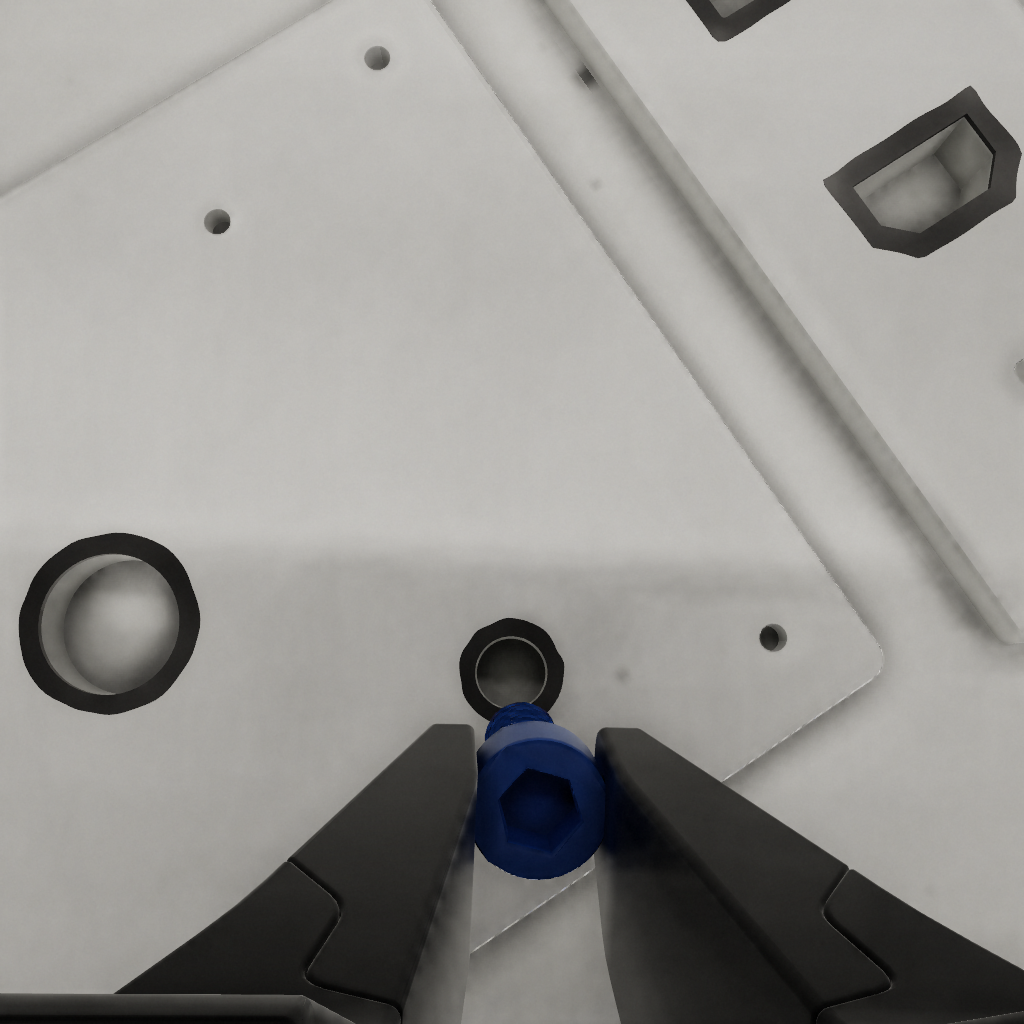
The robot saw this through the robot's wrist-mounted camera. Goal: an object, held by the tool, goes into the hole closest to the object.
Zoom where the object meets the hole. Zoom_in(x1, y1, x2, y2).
zoom_in(390, 580, 690, 880)
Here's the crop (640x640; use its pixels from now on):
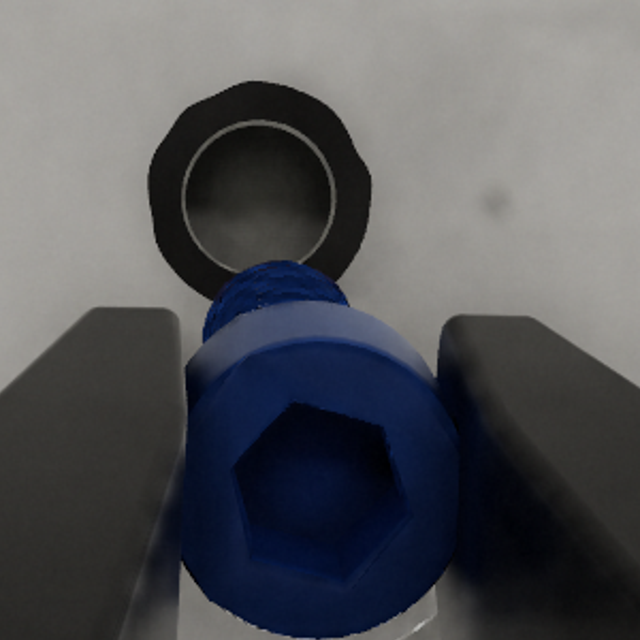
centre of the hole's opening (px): (258, 197)
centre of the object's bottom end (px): (278, 334)
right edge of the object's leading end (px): (356, 333)
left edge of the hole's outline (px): (180, 197)
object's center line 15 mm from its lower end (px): (299, 405)
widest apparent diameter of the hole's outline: 157 px
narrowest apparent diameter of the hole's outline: 154 px
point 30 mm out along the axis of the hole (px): (260, 191)
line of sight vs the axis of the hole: 0.5 degrees
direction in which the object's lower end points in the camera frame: [-0.06, -0.03, 1.00]
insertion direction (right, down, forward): [0.00, 0.15, 0.99]

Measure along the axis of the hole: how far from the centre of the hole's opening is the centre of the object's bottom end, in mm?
Unclear from nearly end-on: probably 0 to 13 mm. A side view would help.
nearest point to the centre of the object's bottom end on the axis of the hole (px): (259, 196)
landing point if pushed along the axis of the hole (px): (277, 328)
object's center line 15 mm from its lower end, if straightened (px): (281, 349)

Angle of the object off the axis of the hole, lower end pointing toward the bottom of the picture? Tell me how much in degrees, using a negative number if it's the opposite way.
-10.2

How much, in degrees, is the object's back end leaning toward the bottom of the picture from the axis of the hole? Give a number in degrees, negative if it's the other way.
10.2

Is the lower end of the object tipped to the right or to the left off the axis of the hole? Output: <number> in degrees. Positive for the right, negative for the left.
-3.2

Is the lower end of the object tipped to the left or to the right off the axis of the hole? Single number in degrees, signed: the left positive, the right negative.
3.2

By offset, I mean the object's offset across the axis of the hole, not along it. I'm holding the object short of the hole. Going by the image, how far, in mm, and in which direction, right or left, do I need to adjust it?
1 mm, left

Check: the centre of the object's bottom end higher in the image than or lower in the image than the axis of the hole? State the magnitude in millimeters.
7 mm lower

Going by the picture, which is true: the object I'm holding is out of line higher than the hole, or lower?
lower
